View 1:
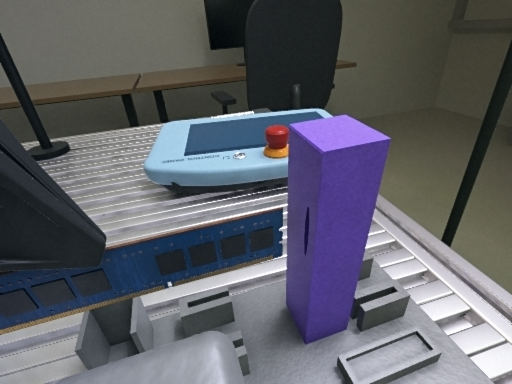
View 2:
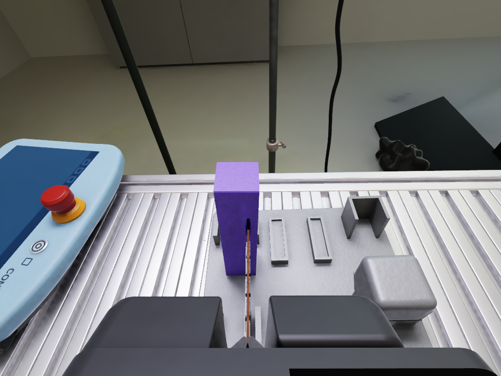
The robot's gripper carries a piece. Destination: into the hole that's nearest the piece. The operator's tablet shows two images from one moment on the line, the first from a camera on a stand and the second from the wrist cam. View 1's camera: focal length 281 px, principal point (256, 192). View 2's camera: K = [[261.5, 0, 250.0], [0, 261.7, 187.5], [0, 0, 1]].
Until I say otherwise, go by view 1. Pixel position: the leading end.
(282, 232)

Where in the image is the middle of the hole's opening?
(306, 232)

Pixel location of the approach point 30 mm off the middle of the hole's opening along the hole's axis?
(248, 248)

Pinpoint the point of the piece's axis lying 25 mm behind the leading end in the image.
(230, 246)

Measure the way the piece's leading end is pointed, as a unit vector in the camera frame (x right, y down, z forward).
[0.95, -0.20, 0.23]

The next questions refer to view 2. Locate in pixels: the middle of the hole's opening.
(248, 229)

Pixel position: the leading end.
(248, 240)

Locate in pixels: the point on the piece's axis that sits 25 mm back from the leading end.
(248, 271)

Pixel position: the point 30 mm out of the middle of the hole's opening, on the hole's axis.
(248, 263)

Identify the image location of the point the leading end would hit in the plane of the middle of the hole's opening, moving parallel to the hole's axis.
(248, 226)

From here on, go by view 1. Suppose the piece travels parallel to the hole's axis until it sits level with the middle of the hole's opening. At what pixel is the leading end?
(307, 226)

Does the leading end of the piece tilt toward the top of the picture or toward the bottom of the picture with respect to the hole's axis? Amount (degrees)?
0°

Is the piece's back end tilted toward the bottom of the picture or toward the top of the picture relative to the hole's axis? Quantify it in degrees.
0°

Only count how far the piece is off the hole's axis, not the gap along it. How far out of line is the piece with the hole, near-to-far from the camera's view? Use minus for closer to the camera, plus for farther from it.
-2.9 mm

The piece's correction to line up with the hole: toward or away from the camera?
Away
